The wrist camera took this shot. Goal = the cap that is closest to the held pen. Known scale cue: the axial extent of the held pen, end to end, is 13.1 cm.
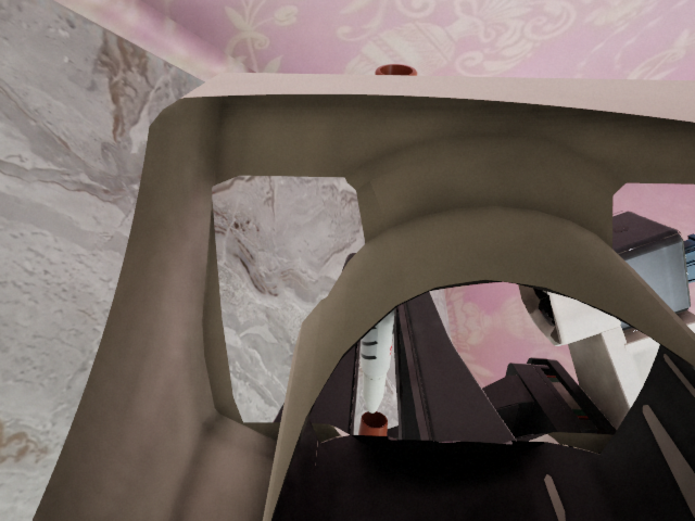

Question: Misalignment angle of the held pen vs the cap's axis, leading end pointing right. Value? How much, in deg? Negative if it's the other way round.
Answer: 2

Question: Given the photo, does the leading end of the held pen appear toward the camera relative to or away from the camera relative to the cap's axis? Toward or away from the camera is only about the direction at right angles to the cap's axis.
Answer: Toward

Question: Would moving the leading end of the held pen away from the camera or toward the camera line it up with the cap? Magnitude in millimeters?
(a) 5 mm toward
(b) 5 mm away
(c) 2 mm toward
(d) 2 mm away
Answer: d

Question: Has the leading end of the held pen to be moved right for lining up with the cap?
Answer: Yes

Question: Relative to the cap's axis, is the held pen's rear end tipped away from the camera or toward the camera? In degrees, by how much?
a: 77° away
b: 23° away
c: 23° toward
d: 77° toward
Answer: c

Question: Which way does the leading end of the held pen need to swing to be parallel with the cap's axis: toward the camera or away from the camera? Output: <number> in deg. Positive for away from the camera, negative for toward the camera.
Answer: -23
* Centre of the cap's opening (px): (374, 419)
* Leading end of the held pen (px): (371, 412)
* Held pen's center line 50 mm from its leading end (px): (377, 330)
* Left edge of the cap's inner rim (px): (362, 417)
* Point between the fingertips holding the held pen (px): (379, 270)
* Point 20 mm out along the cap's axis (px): (379, 376)
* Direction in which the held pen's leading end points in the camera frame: [0.00, 0.74, 0.67]
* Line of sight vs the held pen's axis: 30°
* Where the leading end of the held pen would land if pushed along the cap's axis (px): (370, 422)
